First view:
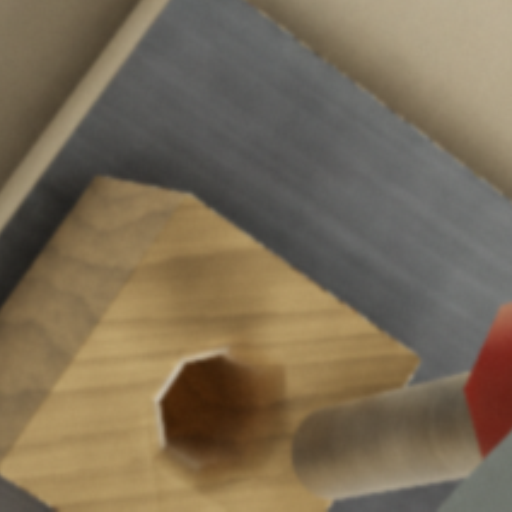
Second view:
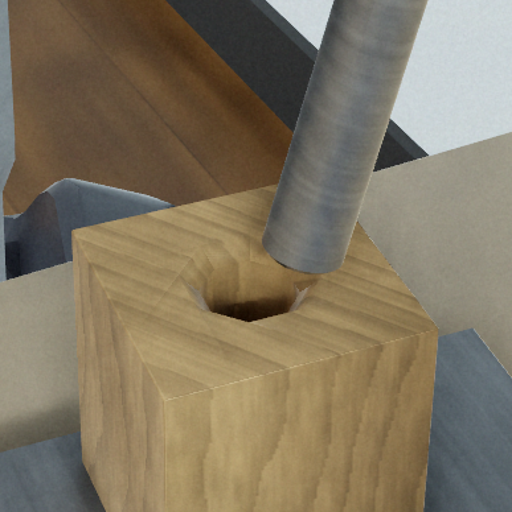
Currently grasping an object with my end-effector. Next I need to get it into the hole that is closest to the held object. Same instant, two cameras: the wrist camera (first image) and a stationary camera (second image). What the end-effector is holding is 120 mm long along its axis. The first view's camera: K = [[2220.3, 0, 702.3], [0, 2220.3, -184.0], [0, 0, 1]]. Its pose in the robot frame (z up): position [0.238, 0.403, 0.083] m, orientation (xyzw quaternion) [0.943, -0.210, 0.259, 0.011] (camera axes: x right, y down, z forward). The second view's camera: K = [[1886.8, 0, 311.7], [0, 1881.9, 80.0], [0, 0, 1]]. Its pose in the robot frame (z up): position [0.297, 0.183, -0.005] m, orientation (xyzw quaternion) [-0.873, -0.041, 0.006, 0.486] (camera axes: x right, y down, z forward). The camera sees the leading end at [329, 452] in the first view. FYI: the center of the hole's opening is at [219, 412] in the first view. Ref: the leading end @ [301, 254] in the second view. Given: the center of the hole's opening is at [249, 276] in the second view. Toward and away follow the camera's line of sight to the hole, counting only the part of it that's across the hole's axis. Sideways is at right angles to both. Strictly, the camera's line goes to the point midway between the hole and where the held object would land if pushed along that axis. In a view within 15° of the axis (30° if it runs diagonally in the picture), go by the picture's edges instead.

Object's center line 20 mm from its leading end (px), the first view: [436, 431]
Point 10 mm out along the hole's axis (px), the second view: [250, 200]
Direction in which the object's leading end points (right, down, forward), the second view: [-0.27, 0.88, 0.40]
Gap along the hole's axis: 8.3 mm
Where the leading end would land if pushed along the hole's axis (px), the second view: [298, 319]
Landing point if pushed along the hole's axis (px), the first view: [299, 439]
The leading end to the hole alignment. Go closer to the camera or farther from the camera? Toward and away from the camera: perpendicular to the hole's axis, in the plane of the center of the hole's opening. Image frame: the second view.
Farther
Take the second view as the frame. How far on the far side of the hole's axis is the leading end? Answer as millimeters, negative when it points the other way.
-6.9
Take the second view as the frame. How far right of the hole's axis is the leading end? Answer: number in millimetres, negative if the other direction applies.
5.2
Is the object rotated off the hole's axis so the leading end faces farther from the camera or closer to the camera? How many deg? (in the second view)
8 degrees closer
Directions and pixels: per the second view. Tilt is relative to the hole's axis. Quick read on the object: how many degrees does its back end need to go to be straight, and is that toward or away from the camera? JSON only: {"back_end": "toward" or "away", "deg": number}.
{"back_end": "toward", "deg": 8}
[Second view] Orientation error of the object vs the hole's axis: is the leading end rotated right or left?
Left
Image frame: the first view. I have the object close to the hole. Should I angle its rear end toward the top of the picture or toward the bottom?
Bottom
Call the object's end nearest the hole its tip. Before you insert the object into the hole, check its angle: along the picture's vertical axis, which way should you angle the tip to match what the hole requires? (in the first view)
Up
